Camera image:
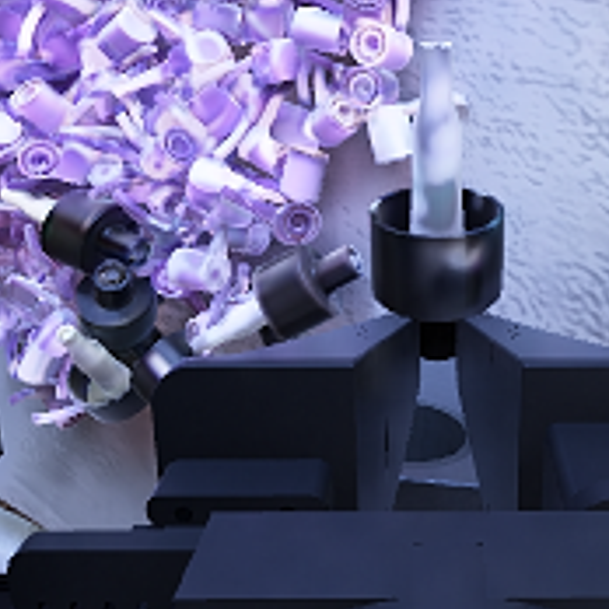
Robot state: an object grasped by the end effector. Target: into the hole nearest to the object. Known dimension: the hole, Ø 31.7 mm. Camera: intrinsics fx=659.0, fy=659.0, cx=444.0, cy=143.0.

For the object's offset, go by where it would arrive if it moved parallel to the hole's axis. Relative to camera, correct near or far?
Far
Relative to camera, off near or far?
Near
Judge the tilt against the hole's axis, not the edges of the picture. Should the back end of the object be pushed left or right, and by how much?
Right, 6°
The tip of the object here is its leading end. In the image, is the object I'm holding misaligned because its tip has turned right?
Yes
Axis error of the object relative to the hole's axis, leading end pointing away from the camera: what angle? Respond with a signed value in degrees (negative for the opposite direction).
14
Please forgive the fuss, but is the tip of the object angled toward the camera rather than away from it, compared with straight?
No
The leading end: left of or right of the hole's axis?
Right
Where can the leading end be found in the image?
[437, 344]
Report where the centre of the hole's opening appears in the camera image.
[408, 429]
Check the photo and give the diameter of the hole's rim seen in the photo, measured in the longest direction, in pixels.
117 px
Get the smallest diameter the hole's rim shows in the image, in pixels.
59 px
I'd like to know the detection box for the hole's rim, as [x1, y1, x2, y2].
[350, 402, 466, 461]
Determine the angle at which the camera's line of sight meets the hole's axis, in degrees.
63°
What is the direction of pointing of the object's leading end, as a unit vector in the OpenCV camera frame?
[0.00, 0.96, 0.29]
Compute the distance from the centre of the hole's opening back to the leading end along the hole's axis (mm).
30.0 mm
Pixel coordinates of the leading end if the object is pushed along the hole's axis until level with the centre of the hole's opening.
[424, 464]
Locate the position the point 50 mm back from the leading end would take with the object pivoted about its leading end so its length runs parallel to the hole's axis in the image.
[460, 138]
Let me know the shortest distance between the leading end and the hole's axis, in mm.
16.9 mm
